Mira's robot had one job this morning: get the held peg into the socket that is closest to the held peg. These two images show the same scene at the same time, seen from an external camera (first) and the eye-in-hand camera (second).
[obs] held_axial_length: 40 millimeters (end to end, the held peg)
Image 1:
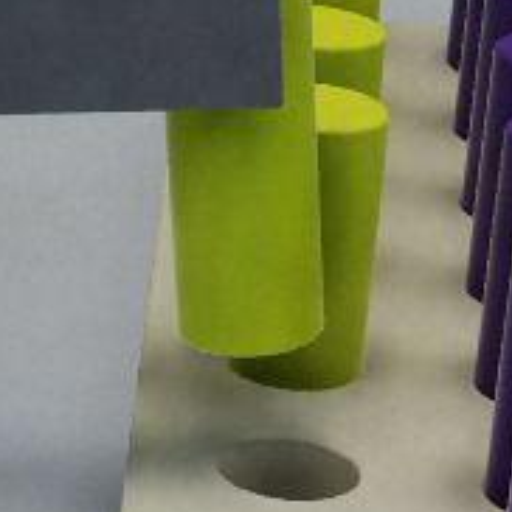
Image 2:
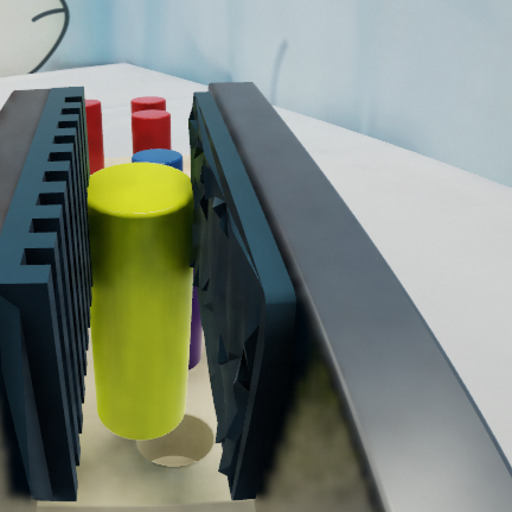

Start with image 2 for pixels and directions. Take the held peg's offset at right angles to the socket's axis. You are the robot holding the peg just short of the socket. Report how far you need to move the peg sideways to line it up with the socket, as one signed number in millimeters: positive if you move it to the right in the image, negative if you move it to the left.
+6 mm

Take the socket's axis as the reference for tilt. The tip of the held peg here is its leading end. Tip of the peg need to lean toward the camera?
Yes

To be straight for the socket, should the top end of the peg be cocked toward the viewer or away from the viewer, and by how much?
Away from the viewer, 7°

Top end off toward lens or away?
toward

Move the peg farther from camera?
Yes
